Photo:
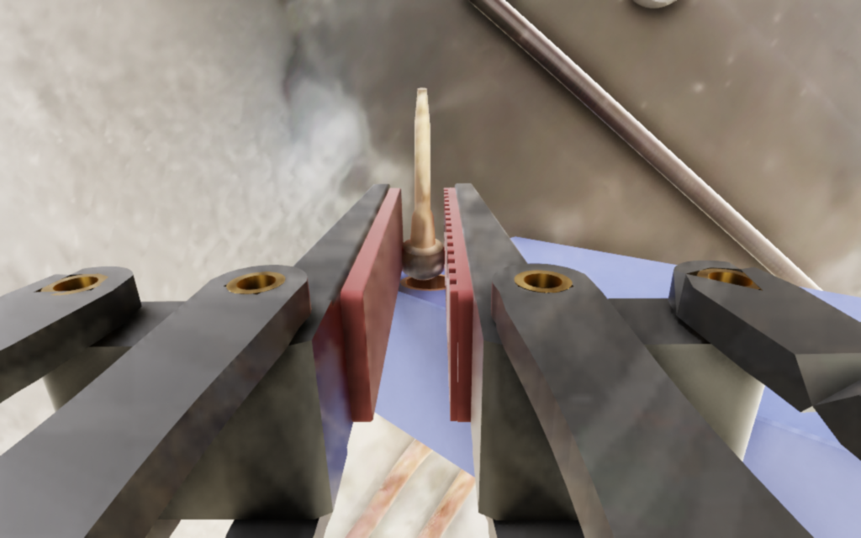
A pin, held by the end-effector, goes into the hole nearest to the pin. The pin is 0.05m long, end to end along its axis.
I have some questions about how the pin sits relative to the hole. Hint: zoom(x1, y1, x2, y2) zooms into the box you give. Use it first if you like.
zoom(340, 110, 560, 330)
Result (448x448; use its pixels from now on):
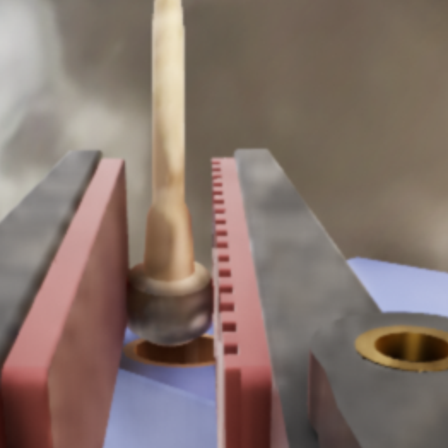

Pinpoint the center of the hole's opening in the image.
(183, 349)

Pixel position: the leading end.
(169, 333)

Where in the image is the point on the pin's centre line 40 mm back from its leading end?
(168, 44)

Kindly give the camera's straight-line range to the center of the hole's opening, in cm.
13.0 cm

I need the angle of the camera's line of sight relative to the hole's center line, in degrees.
72°

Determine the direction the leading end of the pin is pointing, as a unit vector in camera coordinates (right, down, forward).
[-0.01, 0.84, 0.55]

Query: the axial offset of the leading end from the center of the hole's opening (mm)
2.3 mm

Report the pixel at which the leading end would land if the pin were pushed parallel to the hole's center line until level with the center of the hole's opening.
(169, 348)

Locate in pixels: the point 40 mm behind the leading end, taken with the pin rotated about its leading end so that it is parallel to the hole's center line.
(167, 30)

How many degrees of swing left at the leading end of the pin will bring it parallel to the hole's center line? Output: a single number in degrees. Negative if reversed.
0

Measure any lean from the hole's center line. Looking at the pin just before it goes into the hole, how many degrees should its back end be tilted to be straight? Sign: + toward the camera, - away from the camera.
-17°

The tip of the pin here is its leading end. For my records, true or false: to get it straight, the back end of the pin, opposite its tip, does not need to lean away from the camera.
False
